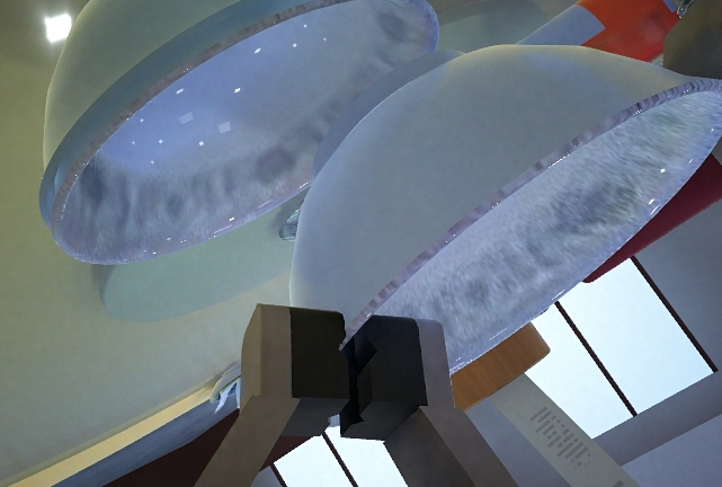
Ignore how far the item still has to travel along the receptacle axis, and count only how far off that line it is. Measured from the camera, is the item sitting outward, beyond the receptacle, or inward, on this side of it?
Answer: Inward

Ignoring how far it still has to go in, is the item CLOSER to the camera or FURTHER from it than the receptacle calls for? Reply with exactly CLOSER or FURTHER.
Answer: CLOSER

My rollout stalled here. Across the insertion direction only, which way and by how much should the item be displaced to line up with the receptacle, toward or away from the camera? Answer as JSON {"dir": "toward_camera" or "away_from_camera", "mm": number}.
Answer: {"dir": "away_from_camera", "mm": 13}

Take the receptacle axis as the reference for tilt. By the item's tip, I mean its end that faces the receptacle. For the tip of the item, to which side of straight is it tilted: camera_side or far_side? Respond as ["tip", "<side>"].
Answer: ["tip", "far_side"]

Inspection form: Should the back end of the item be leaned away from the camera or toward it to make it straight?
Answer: The back end should be leaned 10° away from the camera.

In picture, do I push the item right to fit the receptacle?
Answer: No

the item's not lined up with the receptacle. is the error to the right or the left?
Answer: to the right
